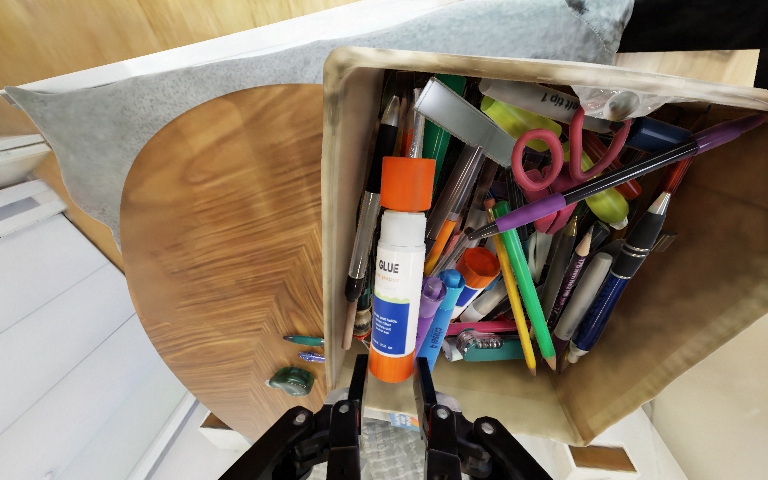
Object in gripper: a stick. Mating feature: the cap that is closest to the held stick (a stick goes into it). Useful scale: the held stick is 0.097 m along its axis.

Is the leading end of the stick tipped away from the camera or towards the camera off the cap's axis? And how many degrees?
8° away
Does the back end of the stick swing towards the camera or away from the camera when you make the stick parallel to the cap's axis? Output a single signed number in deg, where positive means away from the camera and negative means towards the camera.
8
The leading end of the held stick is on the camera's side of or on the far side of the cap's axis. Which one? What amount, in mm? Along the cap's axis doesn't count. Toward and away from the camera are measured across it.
Can't tell exactly from this view: probably between 3.0 mm to the camera's side and 10.0 mm to the far side. A closer look or another angle would help.
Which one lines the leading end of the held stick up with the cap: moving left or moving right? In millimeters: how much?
0.0 mm
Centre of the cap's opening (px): (404, 206)
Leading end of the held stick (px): (404, 210)
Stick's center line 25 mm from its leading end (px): (401, 255)
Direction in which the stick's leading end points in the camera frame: [0.06, -0.98, -0.17]
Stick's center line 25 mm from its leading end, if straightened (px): (401, 254)
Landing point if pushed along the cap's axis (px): (404, 206)
